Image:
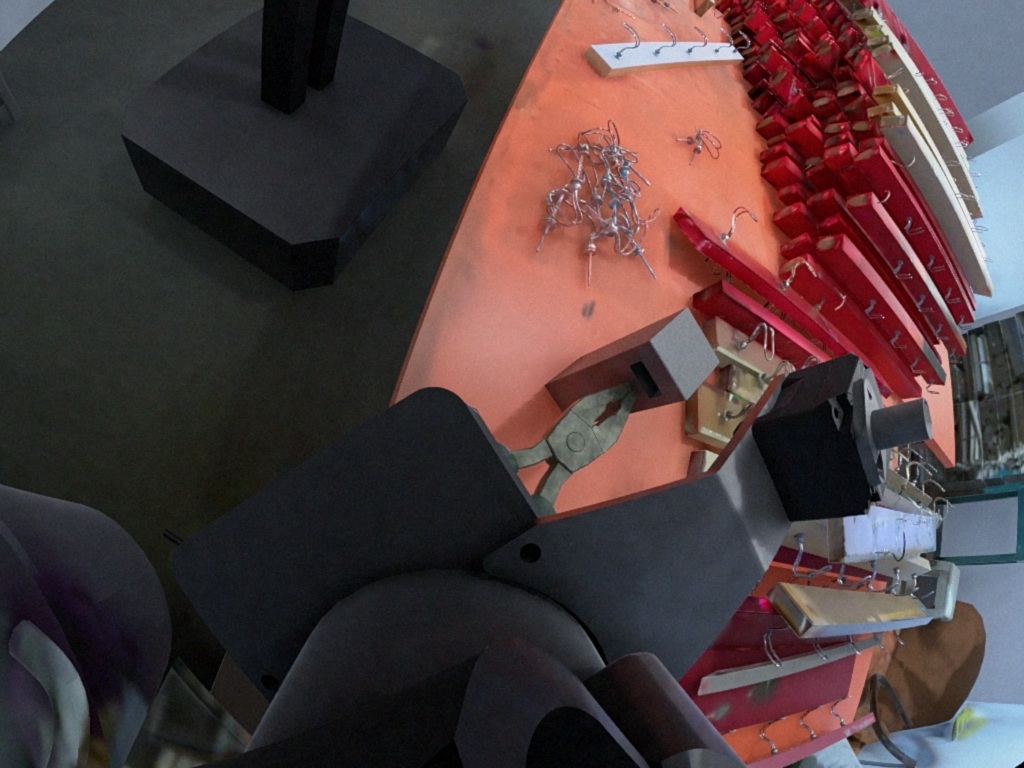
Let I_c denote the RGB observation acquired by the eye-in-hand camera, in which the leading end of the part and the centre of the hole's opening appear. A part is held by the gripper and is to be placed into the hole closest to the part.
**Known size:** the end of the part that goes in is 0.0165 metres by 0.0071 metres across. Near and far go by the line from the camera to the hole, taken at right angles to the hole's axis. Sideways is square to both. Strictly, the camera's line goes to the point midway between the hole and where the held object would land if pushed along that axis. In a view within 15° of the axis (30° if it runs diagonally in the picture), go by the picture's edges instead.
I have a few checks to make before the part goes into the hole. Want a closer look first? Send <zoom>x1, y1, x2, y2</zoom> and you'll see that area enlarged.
<zoom>540, 320, 690, 470</zoom>
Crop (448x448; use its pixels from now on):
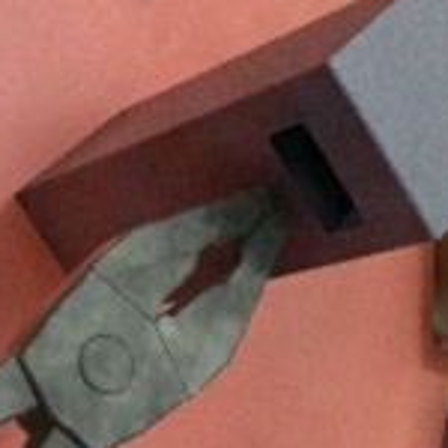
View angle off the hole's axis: 50°
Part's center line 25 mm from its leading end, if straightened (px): (173, 298)
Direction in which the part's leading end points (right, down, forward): [0.72, -0.52, 0.45]
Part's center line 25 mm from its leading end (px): (172, 296)
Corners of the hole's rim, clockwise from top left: (265, 136), (303, 121), (367, 224), (327, 235)
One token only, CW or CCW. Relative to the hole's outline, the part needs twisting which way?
CW
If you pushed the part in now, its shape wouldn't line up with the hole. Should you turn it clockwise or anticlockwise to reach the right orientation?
Turn it clockwise.
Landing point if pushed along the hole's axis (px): (272, 206)
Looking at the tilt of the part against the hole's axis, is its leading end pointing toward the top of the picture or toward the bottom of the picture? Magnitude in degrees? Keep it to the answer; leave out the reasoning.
0°
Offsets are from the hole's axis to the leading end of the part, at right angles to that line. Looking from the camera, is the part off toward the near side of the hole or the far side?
Far side
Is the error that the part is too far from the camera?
Yes
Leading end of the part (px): (270, 208)
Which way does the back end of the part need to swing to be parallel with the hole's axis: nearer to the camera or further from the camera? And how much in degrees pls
1° further
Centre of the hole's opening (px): (316, 180)
